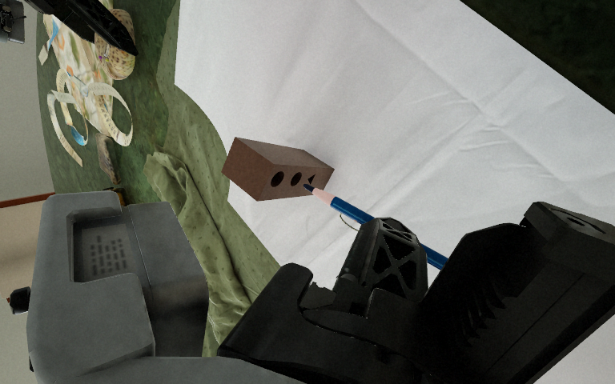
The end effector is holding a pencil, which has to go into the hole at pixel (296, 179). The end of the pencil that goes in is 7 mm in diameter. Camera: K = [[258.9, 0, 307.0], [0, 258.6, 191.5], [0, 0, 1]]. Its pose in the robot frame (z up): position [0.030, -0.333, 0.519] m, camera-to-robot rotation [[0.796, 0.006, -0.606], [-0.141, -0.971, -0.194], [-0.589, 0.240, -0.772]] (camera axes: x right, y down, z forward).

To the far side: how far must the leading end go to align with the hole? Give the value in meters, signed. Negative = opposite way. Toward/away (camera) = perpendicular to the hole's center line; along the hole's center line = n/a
0.0081
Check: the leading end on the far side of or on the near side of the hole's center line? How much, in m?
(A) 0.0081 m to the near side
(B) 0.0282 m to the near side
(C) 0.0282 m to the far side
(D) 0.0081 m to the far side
A
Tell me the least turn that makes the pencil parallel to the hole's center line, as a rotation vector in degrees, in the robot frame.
[-2, -3, -3]
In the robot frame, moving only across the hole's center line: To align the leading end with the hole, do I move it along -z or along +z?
-z
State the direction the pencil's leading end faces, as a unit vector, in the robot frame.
[-0.87, 0.49, 0.07]
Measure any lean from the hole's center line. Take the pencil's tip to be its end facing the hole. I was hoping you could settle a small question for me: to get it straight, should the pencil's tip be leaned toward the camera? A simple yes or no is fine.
No
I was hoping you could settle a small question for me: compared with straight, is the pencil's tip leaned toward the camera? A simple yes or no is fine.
Yes
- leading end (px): [303, 184]
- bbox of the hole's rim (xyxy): [290, 172, 301, 186]
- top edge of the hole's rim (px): [300, 172]
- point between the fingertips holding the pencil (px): [390, 229]
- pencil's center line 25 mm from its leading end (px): [338, 204]
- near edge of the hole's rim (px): [292, 176]
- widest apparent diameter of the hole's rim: 16 px
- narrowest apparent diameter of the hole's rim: 8 px
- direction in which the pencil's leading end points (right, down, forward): [-0.80, -0.46, 0.38]
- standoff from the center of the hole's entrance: 0.0105 m
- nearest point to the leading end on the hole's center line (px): [308, 187]
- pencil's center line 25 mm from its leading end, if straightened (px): [336, 207]
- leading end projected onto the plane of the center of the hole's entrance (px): [291, 175]
